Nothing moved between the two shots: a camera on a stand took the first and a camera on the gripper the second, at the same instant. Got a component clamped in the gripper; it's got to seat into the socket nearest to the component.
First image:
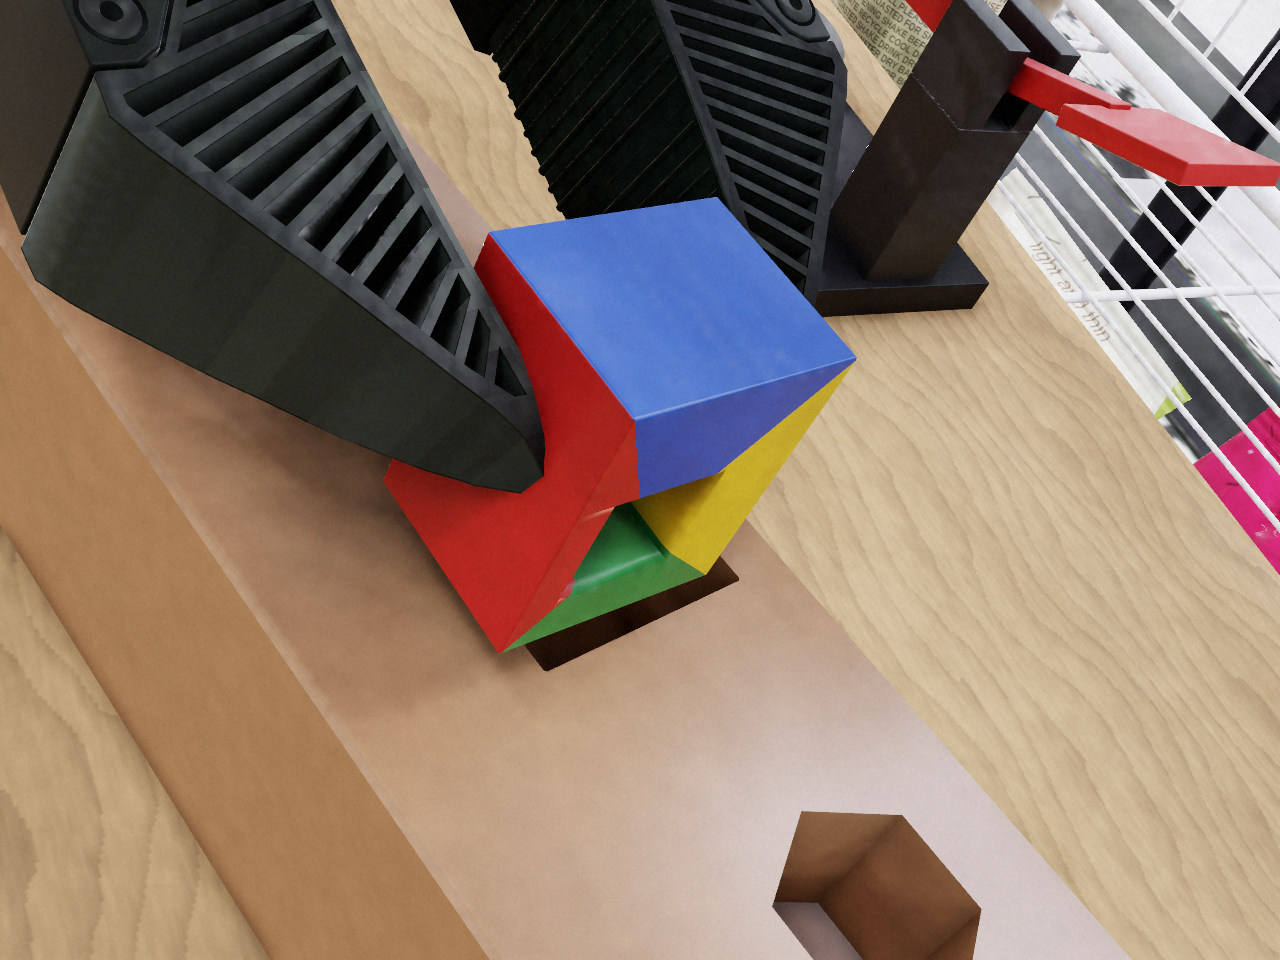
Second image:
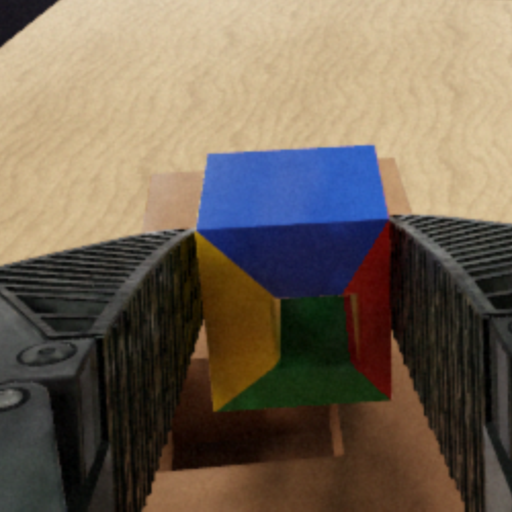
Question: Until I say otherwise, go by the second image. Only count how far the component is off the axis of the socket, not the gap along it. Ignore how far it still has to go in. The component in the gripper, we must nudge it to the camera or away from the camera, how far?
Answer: To the camera, 1.3 mm.
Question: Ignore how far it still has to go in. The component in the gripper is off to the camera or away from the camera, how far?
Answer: Away from the camera, 1.3 mm.
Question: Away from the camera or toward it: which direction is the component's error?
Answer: Away from the camera.
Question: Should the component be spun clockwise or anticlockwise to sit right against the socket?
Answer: anticlockwise
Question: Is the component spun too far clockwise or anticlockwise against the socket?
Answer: clockwise
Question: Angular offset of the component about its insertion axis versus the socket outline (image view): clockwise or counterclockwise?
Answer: clockwise
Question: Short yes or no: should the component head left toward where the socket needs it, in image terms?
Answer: Yes
